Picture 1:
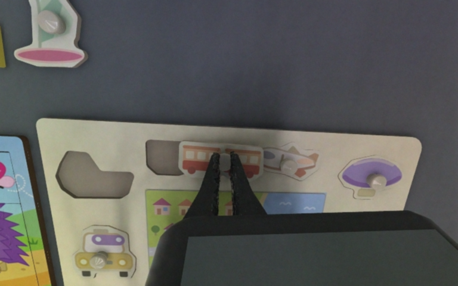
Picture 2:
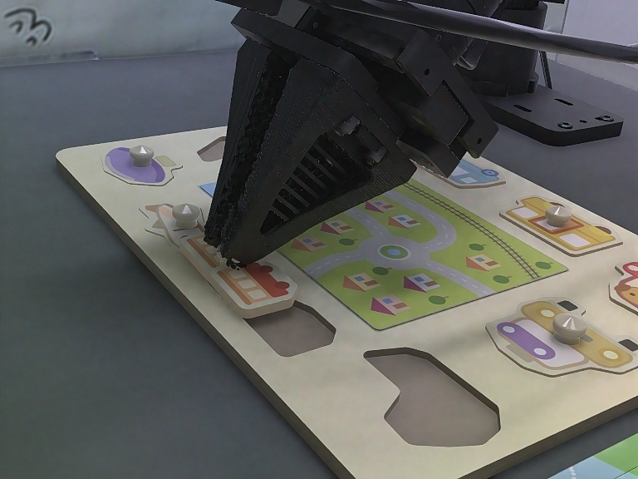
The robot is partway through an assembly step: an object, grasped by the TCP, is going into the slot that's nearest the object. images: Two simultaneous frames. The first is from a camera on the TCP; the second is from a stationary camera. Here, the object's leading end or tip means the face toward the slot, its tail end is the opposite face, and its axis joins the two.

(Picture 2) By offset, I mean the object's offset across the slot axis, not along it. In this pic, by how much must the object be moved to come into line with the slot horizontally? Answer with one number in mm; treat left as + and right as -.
-13.6 mm
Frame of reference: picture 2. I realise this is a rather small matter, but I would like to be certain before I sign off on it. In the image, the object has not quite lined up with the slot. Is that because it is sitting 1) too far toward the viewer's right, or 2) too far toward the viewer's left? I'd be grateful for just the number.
2
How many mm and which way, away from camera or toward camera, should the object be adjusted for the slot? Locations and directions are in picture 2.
20.9 mm toward the camera.
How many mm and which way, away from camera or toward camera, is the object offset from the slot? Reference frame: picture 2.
20.9 mm away from the camera.
